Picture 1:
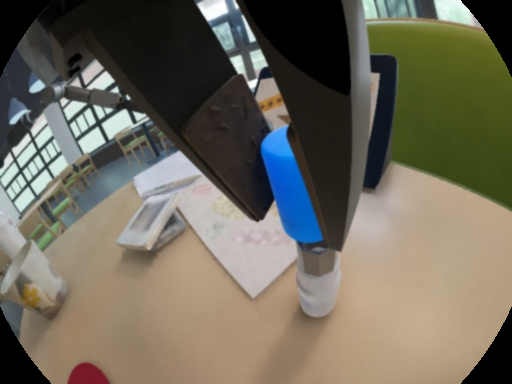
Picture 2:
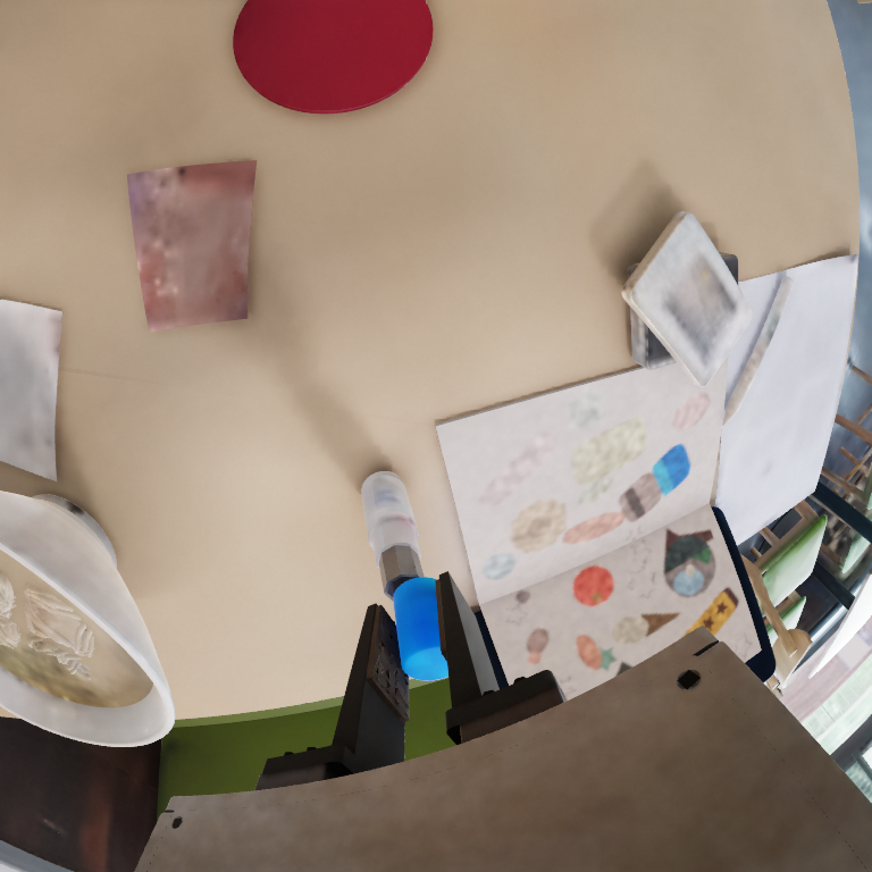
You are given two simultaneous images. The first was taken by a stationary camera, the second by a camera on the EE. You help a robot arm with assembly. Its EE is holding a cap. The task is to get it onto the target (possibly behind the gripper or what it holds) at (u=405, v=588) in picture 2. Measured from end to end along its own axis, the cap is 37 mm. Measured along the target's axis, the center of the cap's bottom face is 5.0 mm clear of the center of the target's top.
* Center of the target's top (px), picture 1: (317, 235)
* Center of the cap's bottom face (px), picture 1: (310, 218)
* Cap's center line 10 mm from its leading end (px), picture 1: (308, 201)
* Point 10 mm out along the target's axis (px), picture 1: (316, 219)
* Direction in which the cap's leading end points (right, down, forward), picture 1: [0.26, 0.73, 0.63]
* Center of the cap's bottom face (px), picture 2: (420, 596)
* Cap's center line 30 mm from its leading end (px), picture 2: (431, 650)
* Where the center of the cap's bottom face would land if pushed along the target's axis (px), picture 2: (418, 588)
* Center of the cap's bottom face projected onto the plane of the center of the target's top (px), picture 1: (310, 226)
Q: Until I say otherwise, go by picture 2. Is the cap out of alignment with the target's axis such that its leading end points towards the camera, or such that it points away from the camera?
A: Away
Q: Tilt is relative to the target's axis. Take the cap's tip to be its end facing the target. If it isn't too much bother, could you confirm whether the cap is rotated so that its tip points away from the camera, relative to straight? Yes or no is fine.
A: Yes
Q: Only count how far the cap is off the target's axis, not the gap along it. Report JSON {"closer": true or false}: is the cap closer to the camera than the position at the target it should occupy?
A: {"closer": false}
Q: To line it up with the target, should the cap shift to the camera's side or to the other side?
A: the camera's side
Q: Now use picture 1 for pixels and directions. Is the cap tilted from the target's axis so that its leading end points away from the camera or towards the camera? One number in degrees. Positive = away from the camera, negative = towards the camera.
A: 4
